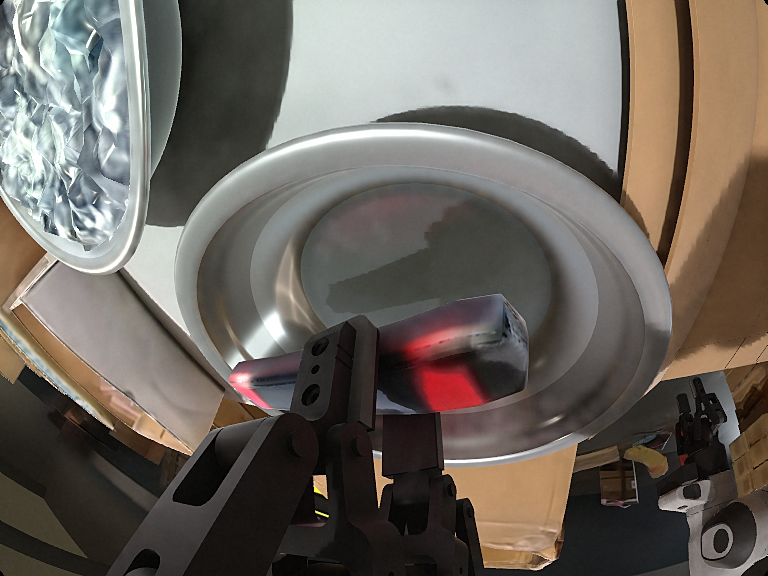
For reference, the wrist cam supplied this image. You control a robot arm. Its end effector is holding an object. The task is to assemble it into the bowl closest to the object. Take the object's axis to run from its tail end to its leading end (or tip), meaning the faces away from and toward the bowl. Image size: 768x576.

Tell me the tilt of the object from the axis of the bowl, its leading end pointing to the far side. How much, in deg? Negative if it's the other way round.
0
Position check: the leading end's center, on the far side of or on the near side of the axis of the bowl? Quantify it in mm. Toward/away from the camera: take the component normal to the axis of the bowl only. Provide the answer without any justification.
35.6 mm to the near side
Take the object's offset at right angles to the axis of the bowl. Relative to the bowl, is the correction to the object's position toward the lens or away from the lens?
Away from the lens
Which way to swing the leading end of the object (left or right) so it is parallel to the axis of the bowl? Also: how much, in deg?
1 degree left
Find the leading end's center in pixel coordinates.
(358, 361)
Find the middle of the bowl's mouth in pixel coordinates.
(405, 396)
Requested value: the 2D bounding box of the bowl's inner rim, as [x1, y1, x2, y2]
[184, 152, 657, 465]
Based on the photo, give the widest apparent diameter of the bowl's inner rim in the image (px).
477
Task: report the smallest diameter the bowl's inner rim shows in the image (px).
304
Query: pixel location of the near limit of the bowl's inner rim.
(481, 162)
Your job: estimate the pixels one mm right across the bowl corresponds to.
2.0
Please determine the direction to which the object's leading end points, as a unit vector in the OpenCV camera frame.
[0.22, -0.68, 0.70]
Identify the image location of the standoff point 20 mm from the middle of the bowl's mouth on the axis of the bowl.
(399, 431)
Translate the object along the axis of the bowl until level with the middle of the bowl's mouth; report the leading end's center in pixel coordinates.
(363, 346)
